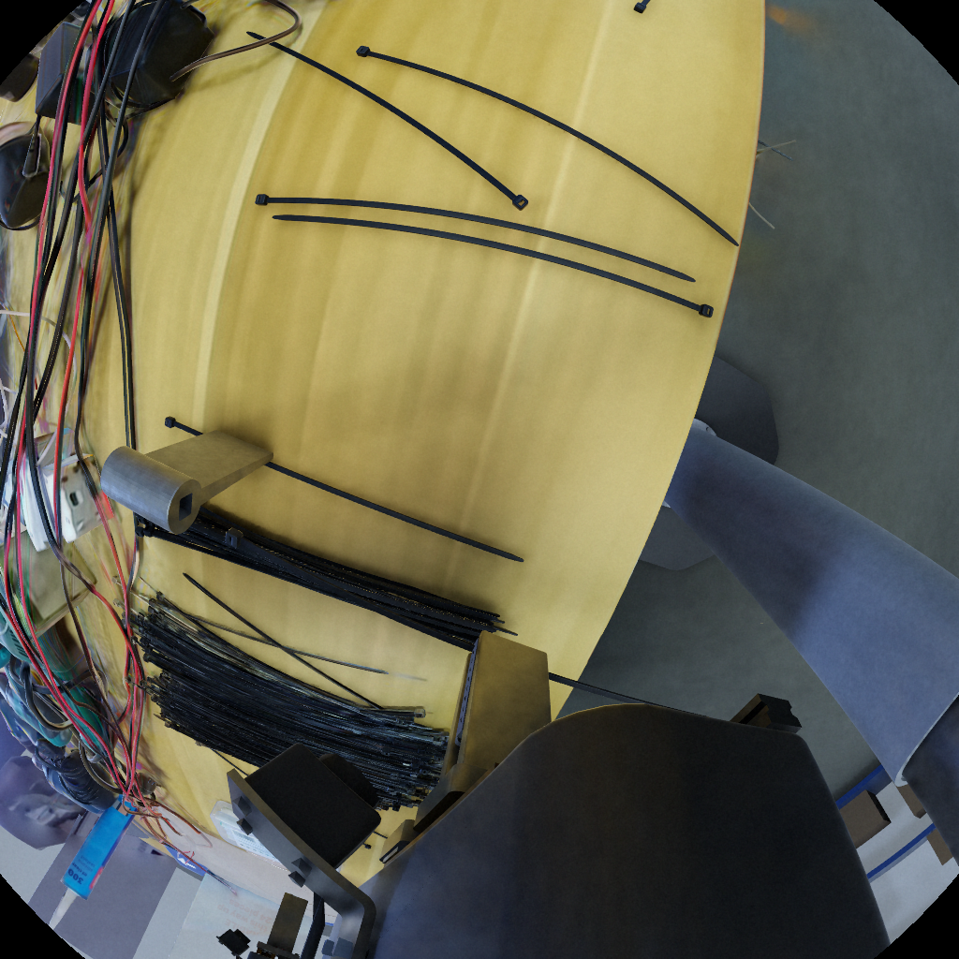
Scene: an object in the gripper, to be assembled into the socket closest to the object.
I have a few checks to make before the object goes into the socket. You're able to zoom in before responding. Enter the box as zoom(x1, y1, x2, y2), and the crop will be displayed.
zoom(160, 450, 310, 600)
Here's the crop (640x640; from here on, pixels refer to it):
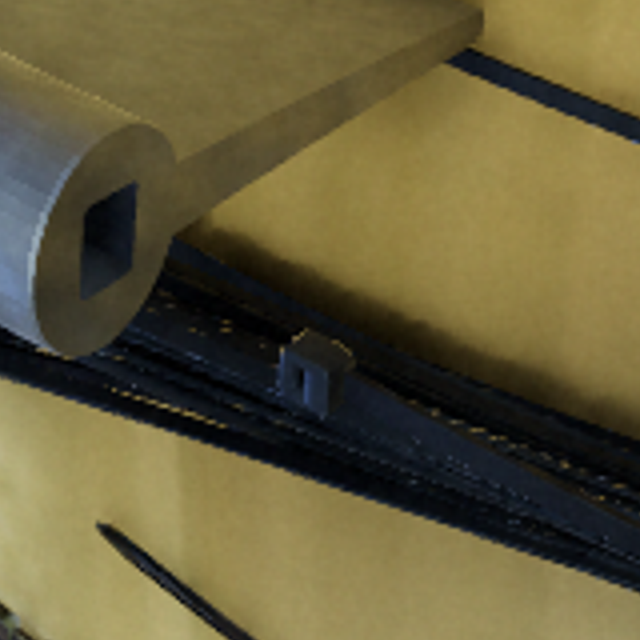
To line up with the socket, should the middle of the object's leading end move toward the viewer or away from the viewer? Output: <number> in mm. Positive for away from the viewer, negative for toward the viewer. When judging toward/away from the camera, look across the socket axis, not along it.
-5.1
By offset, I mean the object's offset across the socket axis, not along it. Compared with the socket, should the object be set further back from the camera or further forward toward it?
Further forward
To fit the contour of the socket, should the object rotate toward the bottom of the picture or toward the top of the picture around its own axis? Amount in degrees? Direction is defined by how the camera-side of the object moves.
Unclear from this view: probably between 18.0 degrees up and 12.0 degrees down. I'd look again from closer, or from another side.
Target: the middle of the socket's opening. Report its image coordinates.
(108, 241)
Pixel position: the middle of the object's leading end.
(290, 358)
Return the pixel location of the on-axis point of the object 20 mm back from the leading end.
(489, 468)
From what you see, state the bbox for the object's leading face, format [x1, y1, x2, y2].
[275, 323, 306, 393]
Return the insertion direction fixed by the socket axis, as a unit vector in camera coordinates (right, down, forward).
[-0.94, -0.34, -0.06]
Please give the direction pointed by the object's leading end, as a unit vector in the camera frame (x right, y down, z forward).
[-0.92, -0.40, -0.03]
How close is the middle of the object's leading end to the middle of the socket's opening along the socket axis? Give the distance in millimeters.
17.8 mm
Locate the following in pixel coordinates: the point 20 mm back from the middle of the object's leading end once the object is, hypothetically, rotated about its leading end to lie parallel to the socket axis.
(496, 451)
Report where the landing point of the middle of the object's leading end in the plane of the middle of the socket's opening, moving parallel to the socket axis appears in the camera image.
(126, 278)
